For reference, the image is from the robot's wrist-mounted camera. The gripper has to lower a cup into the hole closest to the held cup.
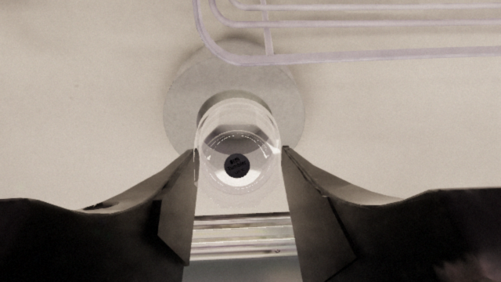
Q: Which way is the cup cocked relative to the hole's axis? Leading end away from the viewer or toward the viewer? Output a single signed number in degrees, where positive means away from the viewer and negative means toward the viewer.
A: 23

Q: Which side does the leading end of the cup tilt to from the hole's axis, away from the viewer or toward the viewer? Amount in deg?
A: away, 23°

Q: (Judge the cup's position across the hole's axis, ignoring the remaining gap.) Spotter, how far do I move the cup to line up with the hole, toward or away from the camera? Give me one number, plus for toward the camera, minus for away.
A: -1.6 mm

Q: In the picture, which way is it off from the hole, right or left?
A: right

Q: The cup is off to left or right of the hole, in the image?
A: Right
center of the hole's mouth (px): x=235, y=125
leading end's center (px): x=238, y=139
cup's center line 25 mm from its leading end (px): x=237, y=146
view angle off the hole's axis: 32°
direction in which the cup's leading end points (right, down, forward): [-0.04, -0.20, 0.98]
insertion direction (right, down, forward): [-0.05, -0.58, 0.82]
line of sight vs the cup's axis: 11°
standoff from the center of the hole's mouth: 23.7 mm
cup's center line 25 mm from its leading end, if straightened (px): x=238, y=160
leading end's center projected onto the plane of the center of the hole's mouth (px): x=237, y=123
